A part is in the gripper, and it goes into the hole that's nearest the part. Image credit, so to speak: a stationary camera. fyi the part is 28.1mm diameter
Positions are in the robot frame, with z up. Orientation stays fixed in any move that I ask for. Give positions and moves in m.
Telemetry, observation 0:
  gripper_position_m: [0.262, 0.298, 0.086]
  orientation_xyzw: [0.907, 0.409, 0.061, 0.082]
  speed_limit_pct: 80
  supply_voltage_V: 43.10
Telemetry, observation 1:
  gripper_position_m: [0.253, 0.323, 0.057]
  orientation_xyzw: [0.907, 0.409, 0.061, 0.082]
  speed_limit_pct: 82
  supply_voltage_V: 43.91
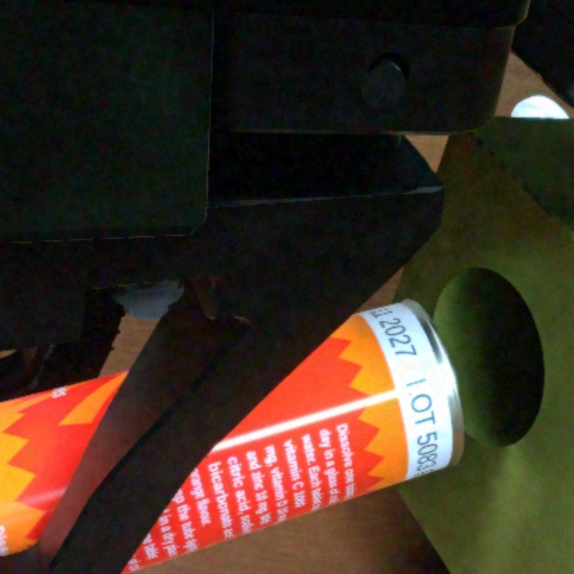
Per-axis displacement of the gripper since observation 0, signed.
[-0.009, 0.025, -0.029]
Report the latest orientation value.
[0.907, 0.409, 0.061, 0.082]
